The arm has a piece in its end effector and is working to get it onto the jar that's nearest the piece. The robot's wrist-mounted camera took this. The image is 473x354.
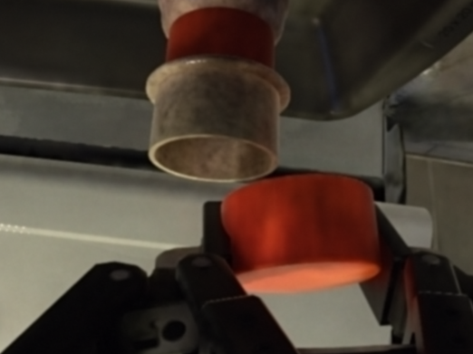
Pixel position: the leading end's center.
(297, 201)

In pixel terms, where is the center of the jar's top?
(213, 161)

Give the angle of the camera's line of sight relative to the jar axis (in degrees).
69°

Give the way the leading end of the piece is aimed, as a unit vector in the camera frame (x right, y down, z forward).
[-0.01, -0.93, 0.36]

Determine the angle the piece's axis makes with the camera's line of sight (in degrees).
72°

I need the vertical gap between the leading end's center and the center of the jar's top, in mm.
12 mm

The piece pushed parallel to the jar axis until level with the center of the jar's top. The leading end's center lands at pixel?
(297, 162)

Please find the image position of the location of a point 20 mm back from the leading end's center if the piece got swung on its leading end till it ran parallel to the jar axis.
(295, 271)

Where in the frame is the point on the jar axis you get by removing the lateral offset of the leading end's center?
(211, 200)

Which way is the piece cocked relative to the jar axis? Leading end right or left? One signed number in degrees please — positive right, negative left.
-5

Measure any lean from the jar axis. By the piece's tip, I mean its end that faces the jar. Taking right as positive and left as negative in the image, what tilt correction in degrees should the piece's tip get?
5°

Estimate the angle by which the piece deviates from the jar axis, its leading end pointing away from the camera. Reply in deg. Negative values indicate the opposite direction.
2

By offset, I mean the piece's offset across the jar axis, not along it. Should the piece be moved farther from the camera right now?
Yes

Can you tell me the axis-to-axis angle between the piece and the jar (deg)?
5°
